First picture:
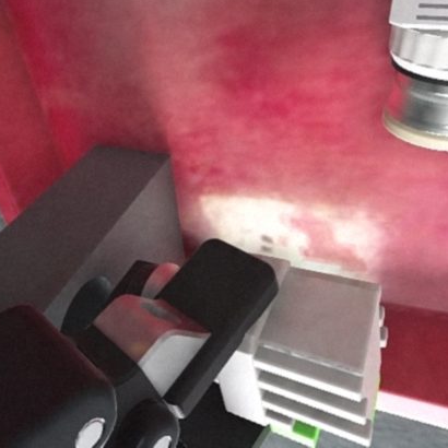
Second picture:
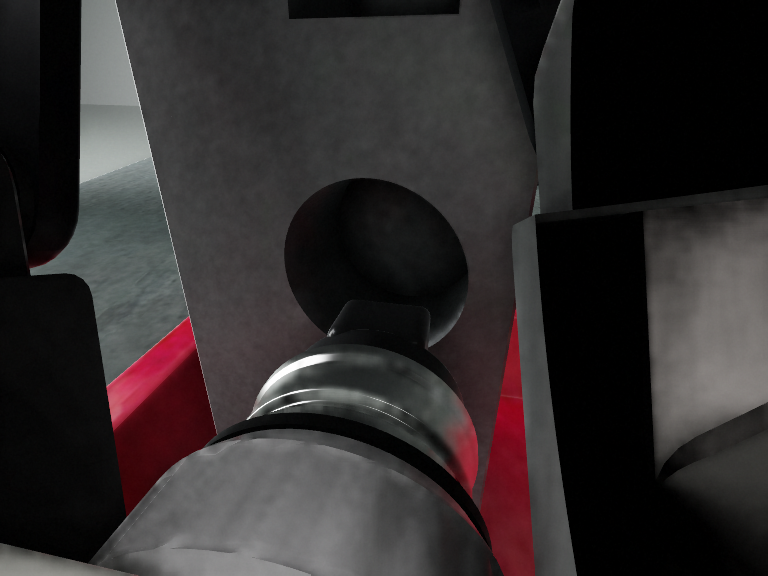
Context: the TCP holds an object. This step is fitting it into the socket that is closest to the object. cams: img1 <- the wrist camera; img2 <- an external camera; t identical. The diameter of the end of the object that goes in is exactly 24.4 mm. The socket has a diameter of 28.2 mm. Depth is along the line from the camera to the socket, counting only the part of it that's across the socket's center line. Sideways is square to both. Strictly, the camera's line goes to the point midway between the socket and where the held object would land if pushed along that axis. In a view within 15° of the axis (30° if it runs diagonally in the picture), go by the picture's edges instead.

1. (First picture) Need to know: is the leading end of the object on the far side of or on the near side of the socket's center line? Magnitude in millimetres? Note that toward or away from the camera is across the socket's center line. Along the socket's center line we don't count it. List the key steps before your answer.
The first picture: leading end at (122,293), socket at (88,323)
The second picture: leading end at (386,368), socket at (370,275)
Let g be the gap along the axis, d the offset away from the first picture's camera, and s the offset downward in the first picture
s ≈ -11.2 mm
In the first picture it looks 6.9 mm out along the axis: 0.87 g + 0.49 d + 0.02 s = 6.9
In the second picture it looks 8.7 mm out along the axis: 0.52 g + 0.79 d - 0.32 s = 8.7
Solving: g = 7.2 mm, d = 1.7 mm
Final answer: 1.7 mm to the far side
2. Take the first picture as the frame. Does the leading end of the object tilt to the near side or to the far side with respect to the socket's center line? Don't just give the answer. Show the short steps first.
If it were straight, the object would be seen about 63° from end-on
It's seen about 56° from end-on
Its tail end leans 63 - 56 = 7° to the near side, so its leading end points to the far side
Final answer: far side
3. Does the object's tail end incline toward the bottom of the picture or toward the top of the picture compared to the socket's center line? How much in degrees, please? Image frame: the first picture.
1° up
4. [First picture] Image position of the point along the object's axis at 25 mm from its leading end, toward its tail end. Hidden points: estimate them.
(193,314)
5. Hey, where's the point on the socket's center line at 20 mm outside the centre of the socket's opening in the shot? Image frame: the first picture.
(145,344)
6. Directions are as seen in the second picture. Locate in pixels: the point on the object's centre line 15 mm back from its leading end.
(360,447)
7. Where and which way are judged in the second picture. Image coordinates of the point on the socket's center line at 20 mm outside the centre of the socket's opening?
(309,352)
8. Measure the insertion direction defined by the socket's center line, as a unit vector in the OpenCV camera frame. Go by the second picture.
[0.29, -0.43, 0.85]
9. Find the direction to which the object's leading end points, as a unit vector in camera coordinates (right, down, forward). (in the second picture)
[0.19, -0.39, 0.90]
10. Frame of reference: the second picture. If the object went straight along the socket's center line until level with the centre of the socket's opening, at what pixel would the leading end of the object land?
(400,340)
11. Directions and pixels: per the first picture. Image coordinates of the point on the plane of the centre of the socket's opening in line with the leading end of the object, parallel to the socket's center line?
(103,287)
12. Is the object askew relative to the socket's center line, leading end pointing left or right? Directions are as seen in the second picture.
left
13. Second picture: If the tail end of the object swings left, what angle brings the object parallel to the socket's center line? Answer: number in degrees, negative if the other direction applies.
4
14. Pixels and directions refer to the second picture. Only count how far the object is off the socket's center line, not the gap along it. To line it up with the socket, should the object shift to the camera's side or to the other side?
the camera's side
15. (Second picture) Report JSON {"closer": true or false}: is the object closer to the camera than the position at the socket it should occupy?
{"closer": false}
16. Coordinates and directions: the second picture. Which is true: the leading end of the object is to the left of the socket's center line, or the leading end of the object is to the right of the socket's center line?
right
